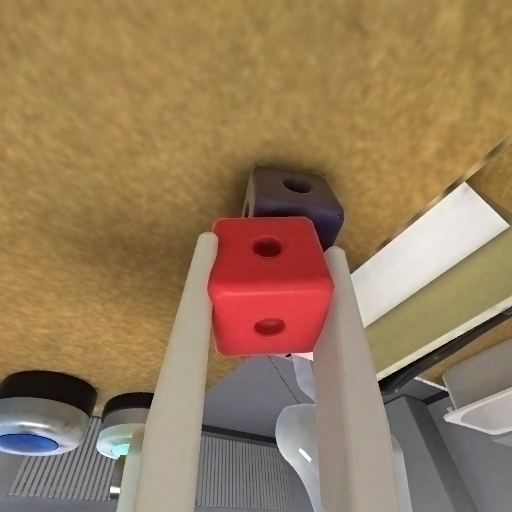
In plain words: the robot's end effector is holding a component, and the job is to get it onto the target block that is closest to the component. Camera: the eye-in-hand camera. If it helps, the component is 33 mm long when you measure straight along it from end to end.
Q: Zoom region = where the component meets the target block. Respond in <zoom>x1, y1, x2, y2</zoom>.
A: <zoom>120, 120, 400, 400</zoom>
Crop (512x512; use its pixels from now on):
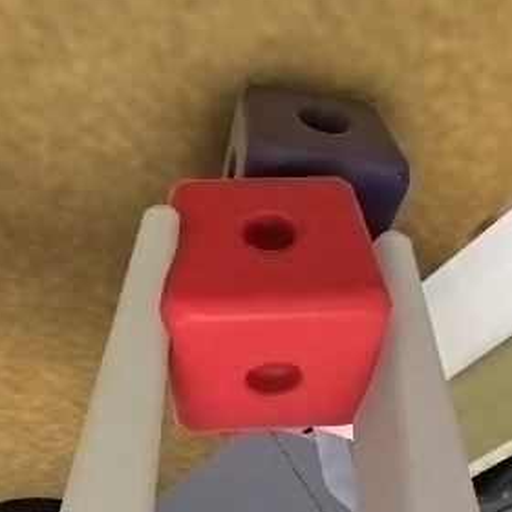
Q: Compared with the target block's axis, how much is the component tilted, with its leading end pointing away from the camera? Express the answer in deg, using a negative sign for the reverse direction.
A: -1.0
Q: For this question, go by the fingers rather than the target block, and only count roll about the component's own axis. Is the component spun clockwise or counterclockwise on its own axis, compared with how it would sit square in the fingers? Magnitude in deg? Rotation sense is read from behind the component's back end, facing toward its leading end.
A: Counterclockwise, 9.4 degrees
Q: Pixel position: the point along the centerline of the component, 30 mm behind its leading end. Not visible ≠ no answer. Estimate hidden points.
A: (272, 363)
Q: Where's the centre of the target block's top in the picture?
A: (314, 230)
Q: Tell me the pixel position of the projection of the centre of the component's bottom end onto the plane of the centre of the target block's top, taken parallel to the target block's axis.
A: (257, 230)
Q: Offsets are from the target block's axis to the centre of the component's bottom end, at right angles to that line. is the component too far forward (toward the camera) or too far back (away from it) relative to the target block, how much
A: too far forward, 3.0 mm
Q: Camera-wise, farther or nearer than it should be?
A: Nearer
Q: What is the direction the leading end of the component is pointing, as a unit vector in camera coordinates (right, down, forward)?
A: [-0.06, -0.66, 0.75]
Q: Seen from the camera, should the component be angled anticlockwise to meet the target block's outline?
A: No
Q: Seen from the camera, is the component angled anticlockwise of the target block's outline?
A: Yes
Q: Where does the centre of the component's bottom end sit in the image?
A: (258, 241)
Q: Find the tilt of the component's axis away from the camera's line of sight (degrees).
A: 41.0 degrees
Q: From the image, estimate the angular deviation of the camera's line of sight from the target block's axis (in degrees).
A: 40.0 degrees
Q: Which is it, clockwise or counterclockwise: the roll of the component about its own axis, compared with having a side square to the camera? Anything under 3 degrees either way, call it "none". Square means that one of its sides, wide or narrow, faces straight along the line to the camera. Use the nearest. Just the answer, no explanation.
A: Clockwise
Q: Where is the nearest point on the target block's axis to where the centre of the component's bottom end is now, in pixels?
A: (316, 241)
